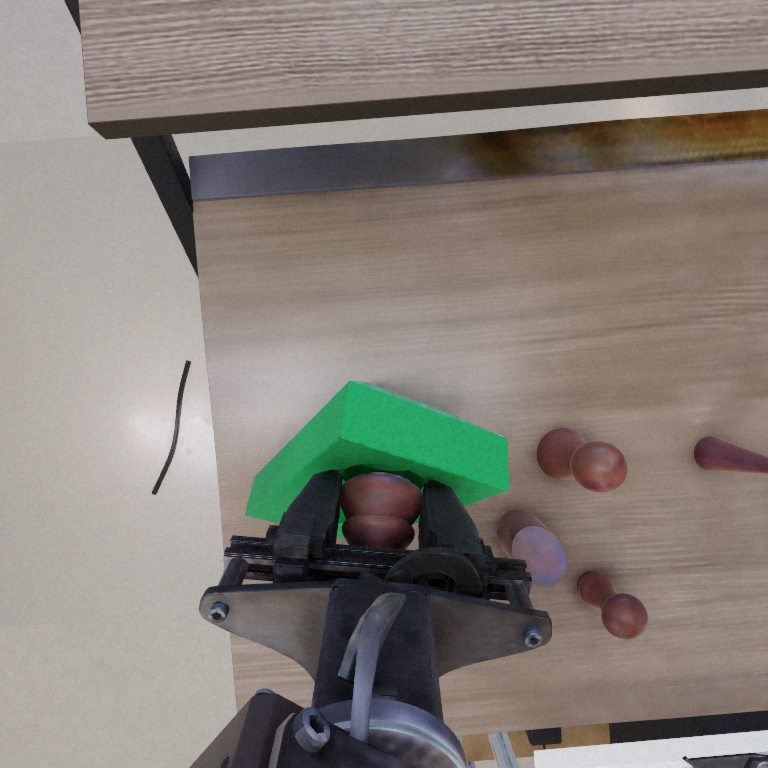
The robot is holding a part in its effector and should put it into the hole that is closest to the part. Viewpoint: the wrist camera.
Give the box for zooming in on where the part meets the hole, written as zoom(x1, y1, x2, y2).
zoom(290, 390, 460, 560)
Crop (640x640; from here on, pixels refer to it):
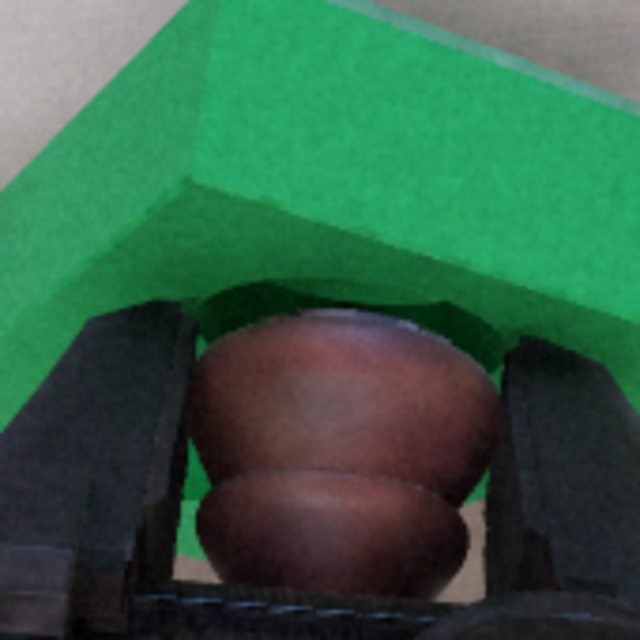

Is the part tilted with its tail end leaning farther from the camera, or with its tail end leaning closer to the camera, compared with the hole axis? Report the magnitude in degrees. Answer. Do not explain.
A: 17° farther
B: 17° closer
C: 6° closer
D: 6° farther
C

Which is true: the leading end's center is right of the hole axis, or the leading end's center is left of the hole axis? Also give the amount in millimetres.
0.1 mm right

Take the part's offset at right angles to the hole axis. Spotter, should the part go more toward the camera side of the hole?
No

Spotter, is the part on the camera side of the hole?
Yes
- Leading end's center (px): (347, 365)
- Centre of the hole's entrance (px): (349, 339)
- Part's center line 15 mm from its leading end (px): (335, 496)
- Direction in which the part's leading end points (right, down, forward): [0.08, -0.79, 0.61]
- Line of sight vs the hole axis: 70°
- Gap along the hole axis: 5.9 mm
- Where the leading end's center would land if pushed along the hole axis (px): (353, 314)
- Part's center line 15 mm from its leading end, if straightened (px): (332, 501)
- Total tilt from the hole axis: 6°
